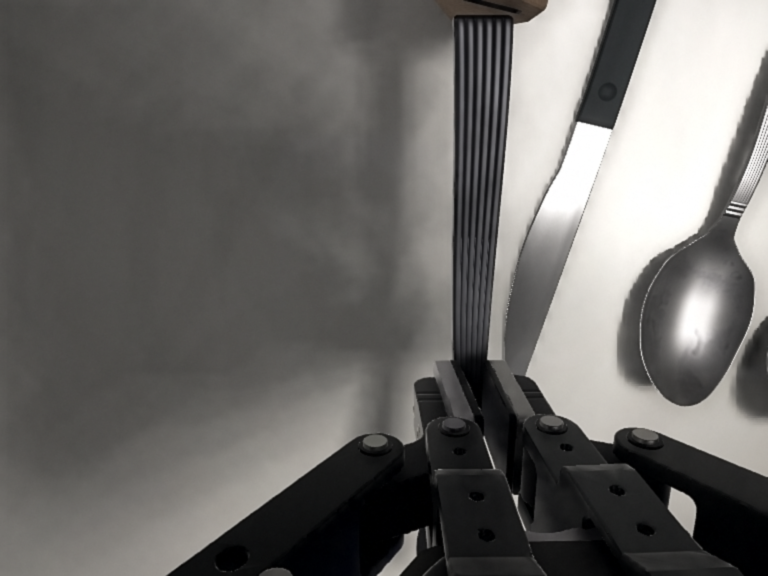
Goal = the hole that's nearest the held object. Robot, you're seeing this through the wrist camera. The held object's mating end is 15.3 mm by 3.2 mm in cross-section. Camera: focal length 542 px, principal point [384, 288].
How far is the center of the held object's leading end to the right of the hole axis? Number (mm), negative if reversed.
0
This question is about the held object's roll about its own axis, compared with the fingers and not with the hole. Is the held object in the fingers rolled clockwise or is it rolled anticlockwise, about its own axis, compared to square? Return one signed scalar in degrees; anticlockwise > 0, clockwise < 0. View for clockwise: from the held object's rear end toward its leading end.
-0.5
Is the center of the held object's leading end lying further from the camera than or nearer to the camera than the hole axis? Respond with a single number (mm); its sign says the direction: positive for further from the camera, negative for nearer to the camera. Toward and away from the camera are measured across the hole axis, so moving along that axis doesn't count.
0
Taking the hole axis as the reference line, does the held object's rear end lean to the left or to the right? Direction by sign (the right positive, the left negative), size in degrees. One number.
12.9
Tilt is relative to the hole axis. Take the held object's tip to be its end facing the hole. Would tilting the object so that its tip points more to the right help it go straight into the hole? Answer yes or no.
yes
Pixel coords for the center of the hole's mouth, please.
[485, 3]
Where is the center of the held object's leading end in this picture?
[483, 14]
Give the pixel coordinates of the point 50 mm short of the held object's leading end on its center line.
[474, 213]
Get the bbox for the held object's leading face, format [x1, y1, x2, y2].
[453, 13, 513, 16]
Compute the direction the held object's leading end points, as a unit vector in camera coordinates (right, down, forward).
[0.00, -0.96, -0.26]
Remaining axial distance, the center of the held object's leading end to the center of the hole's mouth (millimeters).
3 mm
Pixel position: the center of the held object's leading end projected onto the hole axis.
[482, 14]
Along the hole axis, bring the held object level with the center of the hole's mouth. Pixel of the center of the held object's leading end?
[486, 3]
